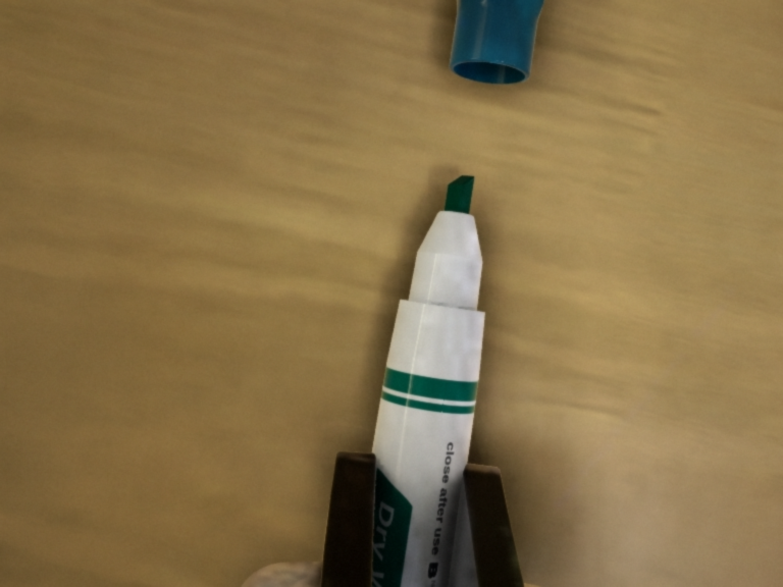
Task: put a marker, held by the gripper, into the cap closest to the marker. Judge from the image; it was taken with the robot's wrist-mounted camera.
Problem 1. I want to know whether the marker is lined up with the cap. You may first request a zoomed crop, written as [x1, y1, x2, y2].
[330, 0, 710, 380]
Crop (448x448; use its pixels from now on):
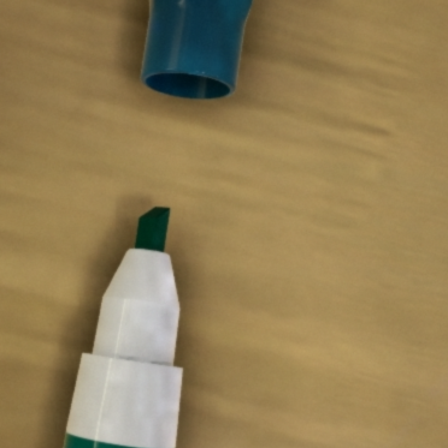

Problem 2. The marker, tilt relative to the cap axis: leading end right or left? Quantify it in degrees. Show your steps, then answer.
Leading end at [158, 205]
30 mm back along its center line: [129, 395]
If it were straight, that would be at [130, 395]
The difference has a component of 1.1 px left
At about 6.44 px/mm, that's 1.1 / 6.44 = 0.2 mm
Its back end leans asin(0.2 / 30) = 0° that way
Answer: 0 degrees

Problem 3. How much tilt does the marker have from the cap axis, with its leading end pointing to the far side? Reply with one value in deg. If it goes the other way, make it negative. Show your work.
If it were straight, the marker would be seen about 81° from end-on
It's seen about 81° from end-on
Its back end leans 81 - 81 = 0°
Answer: 0

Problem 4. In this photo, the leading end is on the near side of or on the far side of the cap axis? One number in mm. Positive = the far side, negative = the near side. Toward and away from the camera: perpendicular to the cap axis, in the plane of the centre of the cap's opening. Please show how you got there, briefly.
Leading end at [158, 205], cap at [187, 86]
Gap along the axis ≈ 18.3 mm
Pushed straight in, it lands at [175, 88]
Its miss has a component of 3.9 px to the far side
Scale that way ≈ 1.81 px/mm
Offset = 3.9 / 1.81 = 2.2 mm
Answer: 2.2

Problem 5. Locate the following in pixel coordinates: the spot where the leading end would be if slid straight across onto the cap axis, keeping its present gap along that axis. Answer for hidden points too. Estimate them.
[170, 204]
